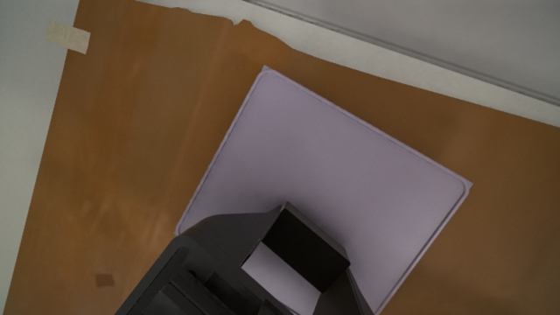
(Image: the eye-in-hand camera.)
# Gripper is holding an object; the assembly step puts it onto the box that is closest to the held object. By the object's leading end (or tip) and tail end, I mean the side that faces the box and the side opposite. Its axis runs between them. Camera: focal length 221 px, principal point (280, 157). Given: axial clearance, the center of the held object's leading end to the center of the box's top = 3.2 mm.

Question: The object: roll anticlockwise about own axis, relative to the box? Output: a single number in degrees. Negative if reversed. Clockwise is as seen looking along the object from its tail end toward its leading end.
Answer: -8

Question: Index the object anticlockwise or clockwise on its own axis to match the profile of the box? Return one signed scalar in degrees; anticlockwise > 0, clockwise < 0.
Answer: 8

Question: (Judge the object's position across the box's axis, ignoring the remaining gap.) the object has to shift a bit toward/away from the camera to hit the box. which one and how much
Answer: toward, 17.2 mm

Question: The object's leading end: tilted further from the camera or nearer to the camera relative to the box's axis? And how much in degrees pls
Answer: 1 deg further

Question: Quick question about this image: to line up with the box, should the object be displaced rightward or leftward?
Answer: It should be displaced rightward.

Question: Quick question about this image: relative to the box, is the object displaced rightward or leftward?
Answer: It's displaced leftward.

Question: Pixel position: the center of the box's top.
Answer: (308, 211)

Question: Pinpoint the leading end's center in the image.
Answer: (304, 238)

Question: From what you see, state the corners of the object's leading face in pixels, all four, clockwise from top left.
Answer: (287, 199), (346, 248), (321, 276), (263, 227)

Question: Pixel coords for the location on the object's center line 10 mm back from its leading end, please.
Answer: (304, 244)

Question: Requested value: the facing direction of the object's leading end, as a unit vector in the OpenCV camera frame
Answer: [0.12, -0.06, 0.99]

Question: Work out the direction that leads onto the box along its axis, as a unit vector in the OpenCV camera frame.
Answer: [0.13, -0.08, 0.99]

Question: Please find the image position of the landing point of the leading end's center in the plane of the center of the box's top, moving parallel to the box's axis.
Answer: (304, 235)

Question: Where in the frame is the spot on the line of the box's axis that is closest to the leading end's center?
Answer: (308, 213)
